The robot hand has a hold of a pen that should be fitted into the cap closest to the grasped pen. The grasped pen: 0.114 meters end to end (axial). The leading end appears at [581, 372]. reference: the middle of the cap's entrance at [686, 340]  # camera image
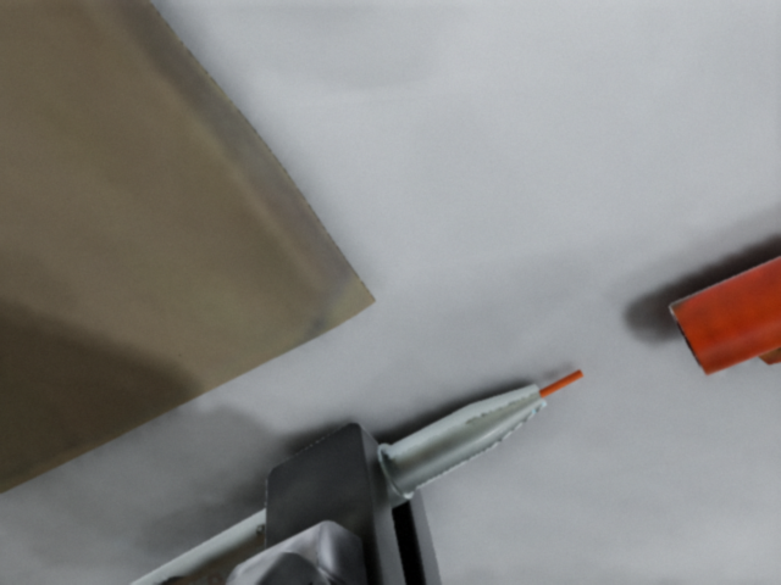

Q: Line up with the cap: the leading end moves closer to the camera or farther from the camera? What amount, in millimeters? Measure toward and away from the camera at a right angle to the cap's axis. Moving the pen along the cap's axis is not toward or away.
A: Can't tell exactly from this view: somewhere between 15 mm closer and 5 mm farther. A closer look or another angle would help.
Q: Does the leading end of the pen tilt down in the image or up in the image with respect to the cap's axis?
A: Up
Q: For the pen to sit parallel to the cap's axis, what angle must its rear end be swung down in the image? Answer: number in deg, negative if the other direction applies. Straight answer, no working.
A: -5
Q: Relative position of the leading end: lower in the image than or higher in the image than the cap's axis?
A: Higher
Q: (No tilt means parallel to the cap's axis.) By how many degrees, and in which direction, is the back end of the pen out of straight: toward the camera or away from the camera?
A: 4°, toward the camera
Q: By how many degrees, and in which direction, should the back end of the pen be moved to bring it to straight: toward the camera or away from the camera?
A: 4°, away from the camera
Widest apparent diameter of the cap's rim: 63 px
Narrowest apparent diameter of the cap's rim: 2 px
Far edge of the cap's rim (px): [685, 340]
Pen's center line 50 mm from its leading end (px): [344, 498]
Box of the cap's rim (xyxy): [672, 312, 701, 368]
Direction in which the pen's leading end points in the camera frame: [0.83, -0.51, -0.22]
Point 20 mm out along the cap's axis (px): [568, 389]
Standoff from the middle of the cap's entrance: 17 mm
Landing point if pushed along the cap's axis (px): [680, 331]
